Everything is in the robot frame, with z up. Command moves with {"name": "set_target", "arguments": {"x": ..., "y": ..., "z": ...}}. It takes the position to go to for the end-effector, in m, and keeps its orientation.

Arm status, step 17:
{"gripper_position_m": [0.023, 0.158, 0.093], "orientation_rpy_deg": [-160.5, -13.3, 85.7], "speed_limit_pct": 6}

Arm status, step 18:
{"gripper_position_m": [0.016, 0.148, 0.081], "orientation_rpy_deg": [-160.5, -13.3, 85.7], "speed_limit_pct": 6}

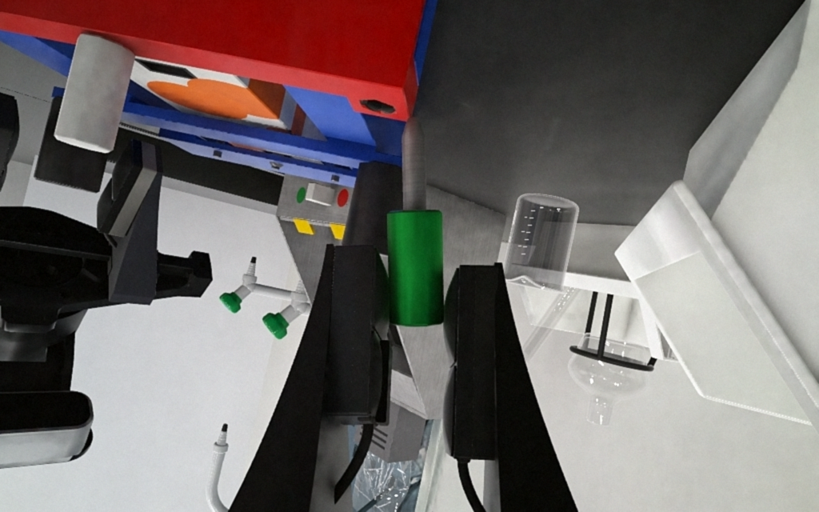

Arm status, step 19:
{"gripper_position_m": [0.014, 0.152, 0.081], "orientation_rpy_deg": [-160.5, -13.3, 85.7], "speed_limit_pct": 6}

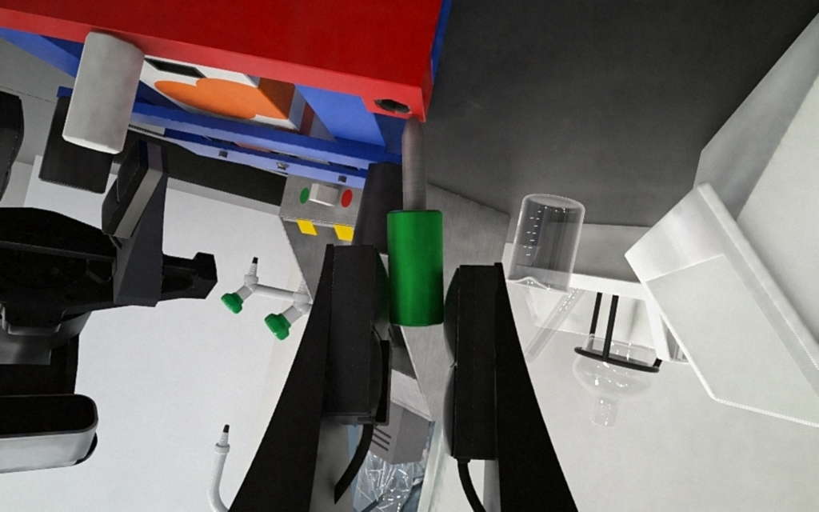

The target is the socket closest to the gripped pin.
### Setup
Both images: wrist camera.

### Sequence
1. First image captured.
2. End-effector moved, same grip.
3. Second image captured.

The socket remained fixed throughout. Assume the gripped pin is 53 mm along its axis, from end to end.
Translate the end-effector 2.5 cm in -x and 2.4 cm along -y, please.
{"name": "set_target", "arguments": {"x": -0.011, "y": 0.128, "z": 0.081}}
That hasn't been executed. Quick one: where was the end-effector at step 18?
[0.016, 0.148, 0.081]
